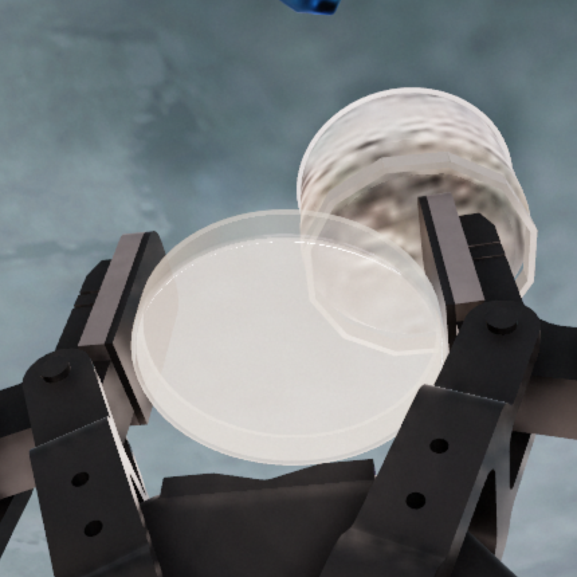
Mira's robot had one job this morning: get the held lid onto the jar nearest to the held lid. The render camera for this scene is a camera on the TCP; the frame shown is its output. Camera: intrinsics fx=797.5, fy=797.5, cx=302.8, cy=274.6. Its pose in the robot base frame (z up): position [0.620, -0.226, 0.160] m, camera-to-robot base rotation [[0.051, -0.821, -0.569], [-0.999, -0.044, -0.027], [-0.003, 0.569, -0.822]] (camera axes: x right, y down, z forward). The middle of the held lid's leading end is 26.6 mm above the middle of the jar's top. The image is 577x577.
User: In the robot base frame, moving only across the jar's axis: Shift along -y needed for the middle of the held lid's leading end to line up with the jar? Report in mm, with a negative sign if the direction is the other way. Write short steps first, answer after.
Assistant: Move right ≈ 28.1 mm, along [0.16, -0.99, 0.00]
Move farther from the camera ≈ 4.7 mm, along [-0.99, -0.16, 0.00]
y: 28.1 × -0.99 + 4.7 × -0.16 = -28.6 mm
=> +28.6

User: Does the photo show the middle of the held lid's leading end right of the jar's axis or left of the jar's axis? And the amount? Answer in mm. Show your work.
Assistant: Leading end at (289, 336), jar at (420, 266)
Gap along the axis ≈ 26.6 mm
Pushed straight on, it lands at (291, 260)
Its miss has a component of 127.2 px left
Scale that way ≈ 4.52 px/mm
Offset = 127.2 / 4.52 = 28.1 mm
=> Left, 28.1 mm

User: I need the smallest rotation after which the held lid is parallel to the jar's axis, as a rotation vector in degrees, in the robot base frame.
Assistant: [1, 3, 0]

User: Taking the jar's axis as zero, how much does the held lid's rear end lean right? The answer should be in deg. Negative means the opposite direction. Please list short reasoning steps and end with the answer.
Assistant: Leading end at (289, 336)
10 mm back along its center line: (288, 373)
If it were straight, that would be at (288, 371)
The difference has a component of 1.1 px left
At about 5.42 px/mm, that's 1.1 / 5.42 = 0.2 mm
Its rear end leans asin(0.2 / 10) = 1° that way, so its leading end points right
=> -1

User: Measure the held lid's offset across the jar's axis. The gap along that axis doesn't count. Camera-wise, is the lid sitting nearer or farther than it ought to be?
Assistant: nearer

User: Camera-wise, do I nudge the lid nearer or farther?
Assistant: farther

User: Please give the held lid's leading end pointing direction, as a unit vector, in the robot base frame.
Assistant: [0.05, -0.01, -1.00]

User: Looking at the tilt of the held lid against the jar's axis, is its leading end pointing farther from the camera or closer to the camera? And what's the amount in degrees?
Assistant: Closer, 3°

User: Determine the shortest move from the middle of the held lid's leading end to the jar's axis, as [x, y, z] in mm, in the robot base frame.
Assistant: [0.0, -28.5, 0.0]

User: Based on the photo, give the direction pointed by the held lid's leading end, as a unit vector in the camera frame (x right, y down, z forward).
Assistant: [0.02, -0.61, 0.79]

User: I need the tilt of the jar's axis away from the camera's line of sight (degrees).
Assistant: 35°
